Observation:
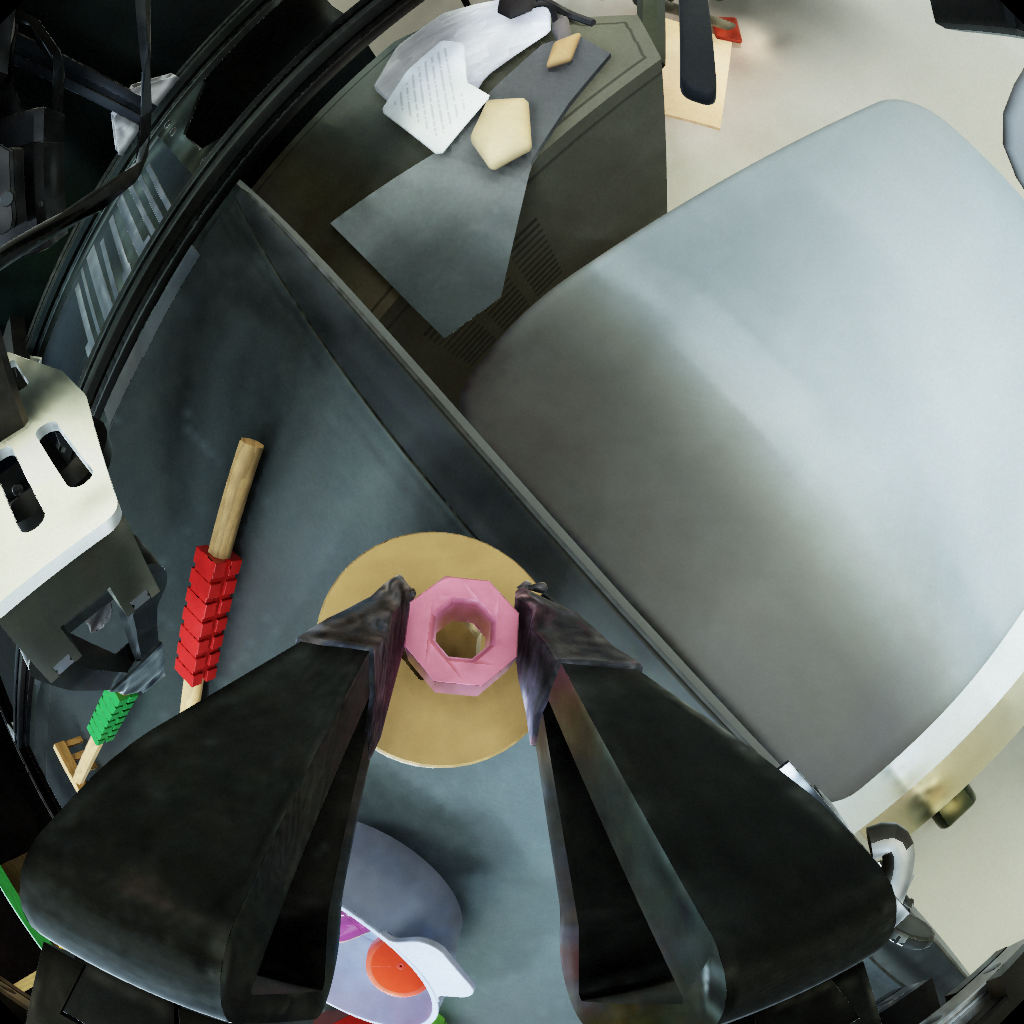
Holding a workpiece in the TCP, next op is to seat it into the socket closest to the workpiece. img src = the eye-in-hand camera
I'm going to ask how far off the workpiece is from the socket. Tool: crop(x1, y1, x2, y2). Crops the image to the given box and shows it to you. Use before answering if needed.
crop(370, 530, 590, 750)
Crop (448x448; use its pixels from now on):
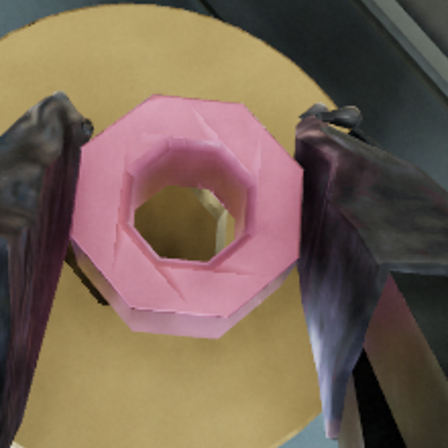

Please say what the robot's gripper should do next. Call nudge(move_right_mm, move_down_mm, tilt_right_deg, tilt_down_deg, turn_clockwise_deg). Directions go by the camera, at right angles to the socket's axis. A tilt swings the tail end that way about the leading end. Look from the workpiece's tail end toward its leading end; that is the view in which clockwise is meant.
nudge(-2.0, -7.4, 5, -1, 0)

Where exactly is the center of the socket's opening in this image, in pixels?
[143, 227]

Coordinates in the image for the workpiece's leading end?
[183, 237]

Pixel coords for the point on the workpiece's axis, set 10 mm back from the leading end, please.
[187, 211]

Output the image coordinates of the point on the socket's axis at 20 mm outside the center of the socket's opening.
[161, 179]

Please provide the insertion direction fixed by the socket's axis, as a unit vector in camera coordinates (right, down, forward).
[-0.23, 0.50, 0.84]

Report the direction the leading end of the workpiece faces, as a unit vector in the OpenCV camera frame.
[-0.14, 0.49, 0.86]

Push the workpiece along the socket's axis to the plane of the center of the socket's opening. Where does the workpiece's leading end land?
[156, 286]

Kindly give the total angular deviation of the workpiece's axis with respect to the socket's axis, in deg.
5°
